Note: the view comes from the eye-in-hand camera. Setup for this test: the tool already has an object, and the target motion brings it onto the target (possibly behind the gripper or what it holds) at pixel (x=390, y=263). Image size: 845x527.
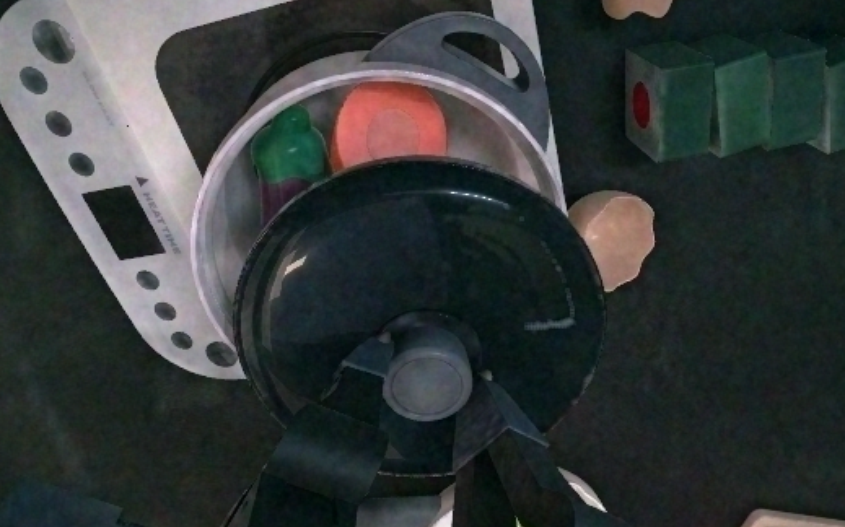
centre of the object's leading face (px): [424, 330]
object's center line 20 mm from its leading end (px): [425, 366]
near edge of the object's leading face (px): [384, 156]
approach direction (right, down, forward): [-0.21, -0.54, 0.82]
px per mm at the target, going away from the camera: 2.9
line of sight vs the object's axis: 32°
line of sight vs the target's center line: 27°
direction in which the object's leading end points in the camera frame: [-0.09, -0.56, 0.83]
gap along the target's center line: 9.6 mm
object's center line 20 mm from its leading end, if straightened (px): [433, 365]
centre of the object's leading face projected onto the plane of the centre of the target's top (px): [420, 314]
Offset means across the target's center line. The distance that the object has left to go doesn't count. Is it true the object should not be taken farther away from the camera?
Yes
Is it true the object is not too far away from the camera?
No
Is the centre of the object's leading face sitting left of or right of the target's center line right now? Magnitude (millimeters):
5.5 mm right
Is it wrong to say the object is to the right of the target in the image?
No
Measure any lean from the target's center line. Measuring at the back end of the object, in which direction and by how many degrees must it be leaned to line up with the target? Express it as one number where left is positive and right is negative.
-7°
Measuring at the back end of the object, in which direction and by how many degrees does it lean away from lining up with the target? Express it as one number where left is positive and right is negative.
+7°
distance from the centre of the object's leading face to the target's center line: 21.4 mm
